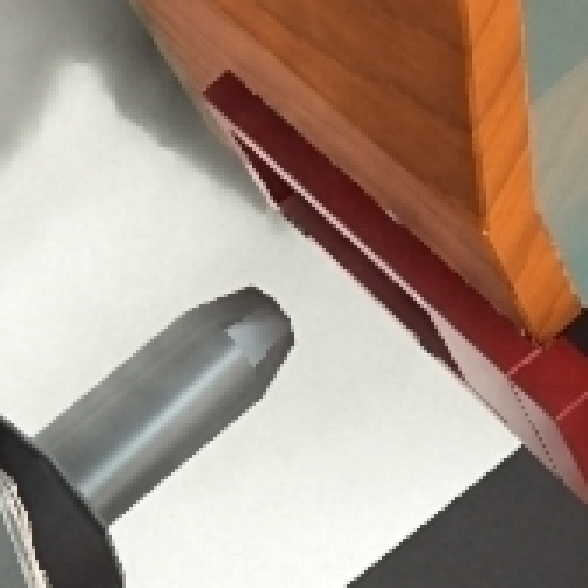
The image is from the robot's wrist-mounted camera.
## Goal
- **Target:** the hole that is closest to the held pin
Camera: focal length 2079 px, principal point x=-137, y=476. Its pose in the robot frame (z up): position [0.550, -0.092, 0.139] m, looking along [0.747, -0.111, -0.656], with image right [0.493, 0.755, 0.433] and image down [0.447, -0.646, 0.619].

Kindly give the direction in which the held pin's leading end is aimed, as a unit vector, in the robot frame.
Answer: [0.24, 0.95, -0.18]

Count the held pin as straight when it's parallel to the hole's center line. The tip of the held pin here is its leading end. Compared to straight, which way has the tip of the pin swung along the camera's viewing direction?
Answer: Away from the camera

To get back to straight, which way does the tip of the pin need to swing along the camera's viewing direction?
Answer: Toward the camera

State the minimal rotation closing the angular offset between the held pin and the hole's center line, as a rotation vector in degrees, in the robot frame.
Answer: [11, 0, 14]

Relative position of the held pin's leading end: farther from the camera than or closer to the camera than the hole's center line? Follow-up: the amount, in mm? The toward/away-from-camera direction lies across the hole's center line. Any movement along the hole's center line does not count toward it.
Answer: 13.4 mm closer

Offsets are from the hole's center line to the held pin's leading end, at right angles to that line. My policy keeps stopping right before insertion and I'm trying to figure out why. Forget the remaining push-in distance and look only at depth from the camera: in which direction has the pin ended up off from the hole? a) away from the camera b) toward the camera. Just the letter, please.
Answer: b

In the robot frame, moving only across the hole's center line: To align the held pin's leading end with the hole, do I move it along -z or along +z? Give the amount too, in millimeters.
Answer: 8.0 mm -z

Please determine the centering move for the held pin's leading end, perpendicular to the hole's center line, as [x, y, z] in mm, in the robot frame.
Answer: [10.7, 0.1, -8.0]

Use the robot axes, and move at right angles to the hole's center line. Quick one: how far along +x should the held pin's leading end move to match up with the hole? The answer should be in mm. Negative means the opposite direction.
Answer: 10.7
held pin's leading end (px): x=270, y=313
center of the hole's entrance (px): x=347, y=252
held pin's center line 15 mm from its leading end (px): x=114, y=443
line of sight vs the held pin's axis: 68°
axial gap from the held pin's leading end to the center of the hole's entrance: 8.5 mm
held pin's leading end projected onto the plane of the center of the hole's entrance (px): x=363, y=235
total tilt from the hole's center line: 18°
